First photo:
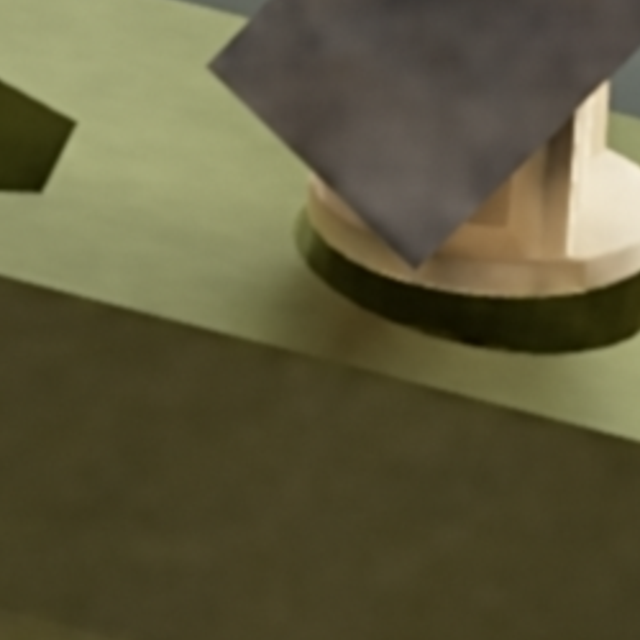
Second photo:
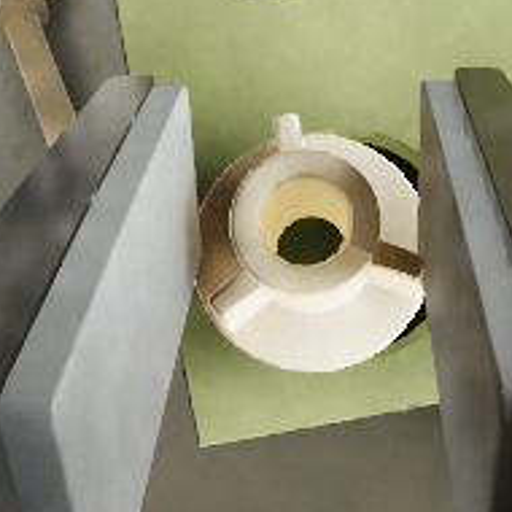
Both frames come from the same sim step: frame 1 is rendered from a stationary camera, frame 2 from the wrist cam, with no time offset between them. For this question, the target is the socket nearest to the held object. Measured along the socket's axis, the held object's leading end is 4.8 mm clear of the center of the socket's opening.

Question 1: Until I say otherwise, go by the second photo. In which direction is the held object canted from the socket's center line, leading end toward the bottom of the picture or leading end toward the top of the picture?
Down
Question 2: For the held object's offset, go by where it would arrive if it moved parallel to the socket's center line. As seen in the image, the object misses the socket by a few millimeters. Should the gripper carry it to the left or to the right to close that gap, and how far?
To the right, 3.7 mm
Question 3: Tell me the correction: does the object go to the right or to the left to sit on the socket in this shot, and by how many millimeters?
To the right, 3.7 millimeters
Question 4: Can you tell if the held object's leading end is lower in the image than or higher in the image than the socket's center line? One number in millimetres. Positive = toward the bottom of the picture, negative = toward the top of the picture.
0.9
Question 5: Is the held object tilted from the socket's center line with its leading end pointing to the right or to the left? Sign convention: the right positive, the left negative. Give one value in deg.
0
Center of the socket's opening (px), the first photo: (475, 264)
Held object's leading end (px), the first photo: (486, 224)
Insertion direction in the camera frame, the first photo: [-0.21, 0.91, 0.36]
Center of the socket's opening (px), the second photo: (347, 245)
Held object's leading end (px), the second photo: (312, 253)
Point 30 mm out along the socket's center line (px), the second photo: (352, 236)
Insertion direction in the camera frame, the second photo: [0.03, -0.06, 1.00]
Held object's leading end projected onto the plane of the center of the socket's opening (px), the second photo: (313, 254)
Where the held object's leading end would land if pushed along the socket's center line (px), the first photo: (471, 288)
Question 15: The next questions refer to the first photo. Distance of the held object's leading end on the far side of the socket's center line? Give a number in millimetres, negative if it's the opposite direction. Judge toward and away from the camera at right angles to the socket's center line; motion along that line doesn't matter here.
-3.8
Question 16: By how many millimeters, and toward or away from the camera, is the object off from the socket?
3.8 mm toward the camera.
